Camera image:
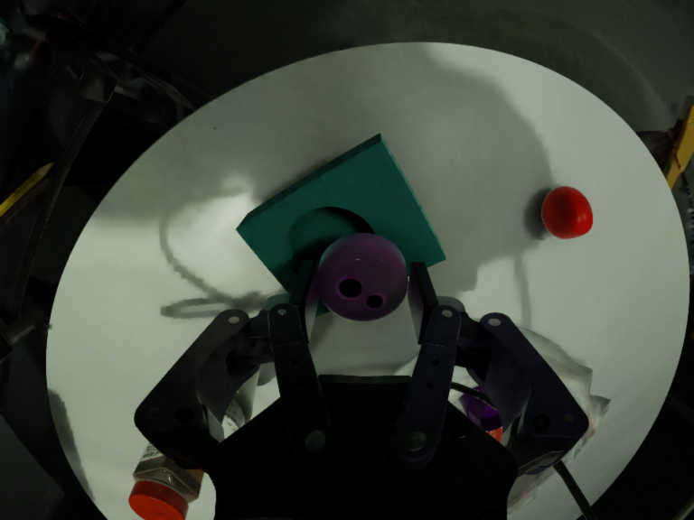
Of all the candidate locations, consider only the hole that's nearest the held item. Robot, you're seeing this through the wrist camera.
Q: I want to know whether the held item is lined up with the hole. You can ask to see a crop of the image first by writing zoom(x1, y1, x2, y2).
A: zoom(220, 110, 490, 380)
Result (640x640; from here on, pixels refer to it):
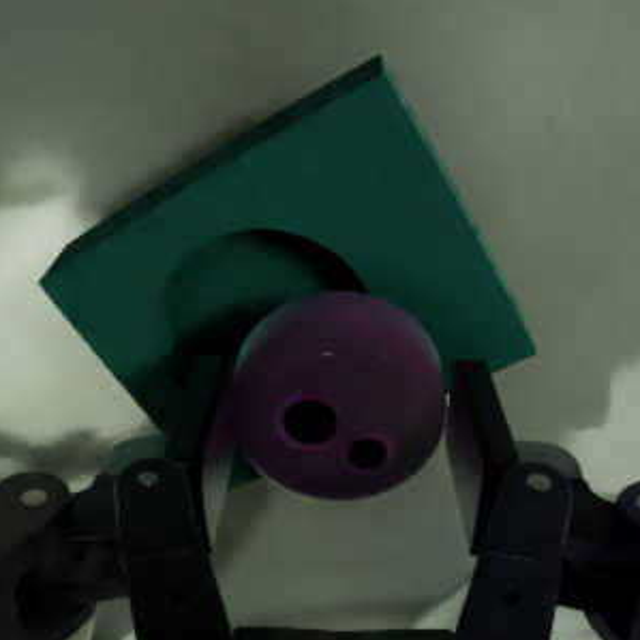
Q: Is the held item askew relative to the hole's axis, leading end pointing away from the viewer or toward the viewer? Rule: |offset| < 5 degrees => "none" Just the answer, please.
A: none
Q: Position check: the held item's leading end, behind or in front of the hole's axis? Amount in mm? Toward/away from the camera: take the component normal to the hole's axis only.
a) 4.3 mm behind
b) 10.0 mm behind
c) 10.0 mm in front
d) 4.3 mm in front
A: a
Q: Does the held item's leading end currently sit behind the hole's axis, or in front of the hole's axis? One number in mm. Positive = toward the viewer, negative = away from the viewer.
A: -4.3
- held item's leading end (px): [337, 382]
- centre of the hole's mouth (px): [263, 334]
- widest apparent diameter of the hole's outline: 225 px
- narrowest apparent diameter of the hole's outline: 195 px
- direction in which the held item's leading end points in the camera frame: [0.05, -0.52, 0.85]
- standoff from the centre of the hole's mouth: 9.1 mm
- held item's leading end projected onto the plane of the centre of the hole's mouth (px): [338, 359]
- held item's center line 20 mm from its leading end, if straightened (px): [335, 440]
